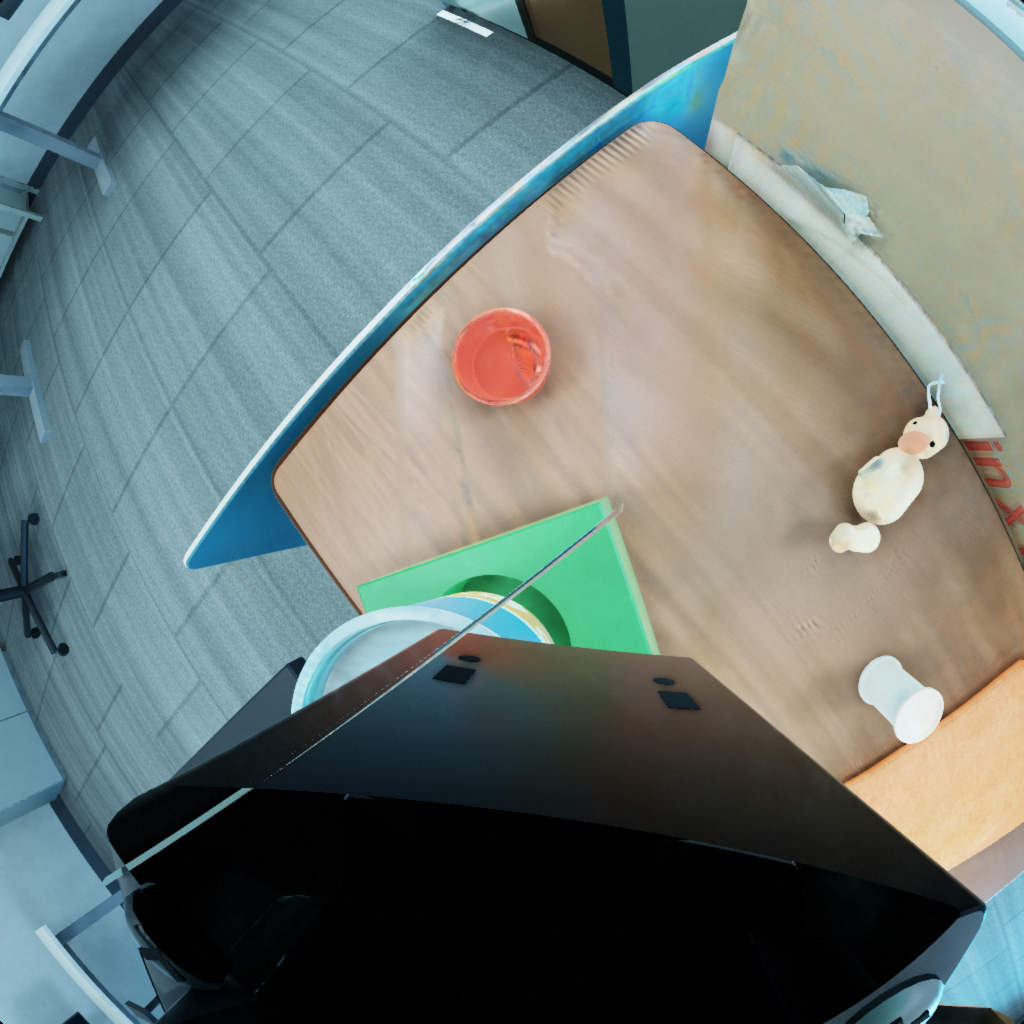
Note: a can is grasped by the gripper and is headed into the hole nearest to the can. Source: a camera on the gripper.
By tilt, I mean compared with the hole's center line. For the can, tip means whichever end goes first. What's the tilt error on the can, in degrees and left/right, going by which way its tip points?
8° left
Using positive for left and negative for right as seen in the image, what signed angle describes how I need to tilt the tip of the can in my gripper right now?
-8°
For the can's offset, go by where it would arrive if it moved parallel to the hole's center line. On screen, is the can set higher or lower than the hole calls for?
lower
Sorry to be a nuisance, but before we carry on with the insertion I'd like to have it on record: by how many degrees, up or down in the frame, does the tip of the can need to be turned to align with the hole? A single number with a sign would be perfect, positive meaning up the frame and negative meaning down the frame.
+10°
